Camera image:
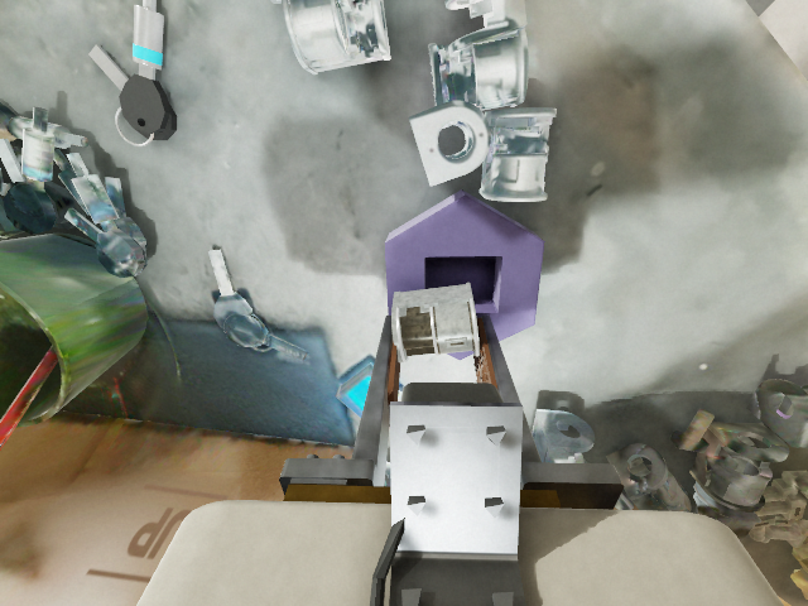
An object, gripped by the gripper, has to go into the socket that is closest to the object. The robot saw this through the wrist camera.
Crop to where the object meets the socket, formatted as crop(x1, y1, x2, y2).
crop(340, 190, 580, 430)
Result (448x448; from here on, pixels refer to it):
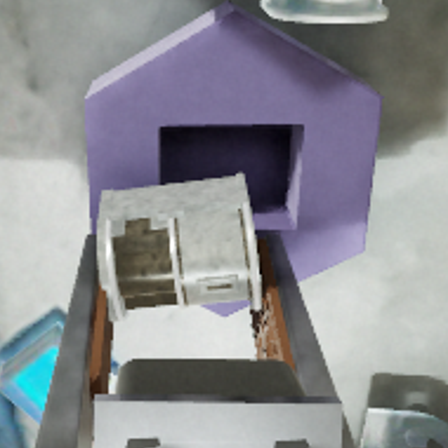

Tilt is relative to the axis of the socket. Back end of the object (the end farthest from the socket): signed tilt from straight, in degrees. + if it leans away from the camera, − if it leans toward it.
9°

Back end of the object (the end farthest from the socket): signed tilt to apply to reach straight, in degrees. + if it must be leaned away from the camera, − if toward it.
-9°

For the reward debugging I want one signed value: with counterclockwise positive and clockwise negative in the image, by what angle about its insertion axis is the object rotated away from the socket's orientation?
8°

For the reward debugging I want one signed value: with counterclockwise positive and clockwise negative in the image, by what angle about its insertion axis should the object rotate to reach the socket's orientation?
-8°

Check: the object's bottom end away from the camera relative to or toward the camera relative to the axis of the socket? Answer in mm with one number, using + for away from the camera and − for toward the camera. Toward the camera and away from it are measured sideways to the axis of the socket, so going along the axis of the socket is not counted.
10

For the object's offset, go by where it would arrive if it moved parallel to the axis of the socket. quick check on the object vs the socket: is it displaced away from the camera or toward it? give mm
away from the camera, 10 mm

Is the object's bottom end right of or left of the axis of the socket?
left

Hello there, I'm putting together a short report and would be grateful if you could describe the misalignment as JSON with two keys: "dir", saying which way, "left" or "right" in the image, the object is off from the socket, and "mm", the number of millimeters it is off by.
{"dir": "left", "mm": 15}

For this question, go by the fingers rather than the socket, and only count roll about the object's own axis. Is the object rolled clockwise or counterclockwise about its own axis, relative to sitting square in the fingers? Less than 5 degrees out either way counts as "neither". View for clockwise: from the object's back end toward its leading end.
counterclockwise

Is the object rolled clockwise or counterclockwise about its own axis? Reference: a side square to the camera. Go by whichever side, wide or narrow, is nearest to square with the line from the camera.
counterclockwise
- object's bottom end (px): (178, 226)
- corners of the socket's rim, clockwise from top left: (158, 125), (304, 124), (296, 229), (158, 229)
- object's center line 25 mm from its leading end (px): (180, 283)
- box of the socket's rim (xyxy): [158, 124, 304, 229]
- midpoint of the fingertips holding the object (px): (181, 275)
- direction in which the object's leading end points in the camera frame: [0.05, -0.53, 0.85]
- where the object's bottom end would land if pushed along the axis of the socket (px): (178, 217)
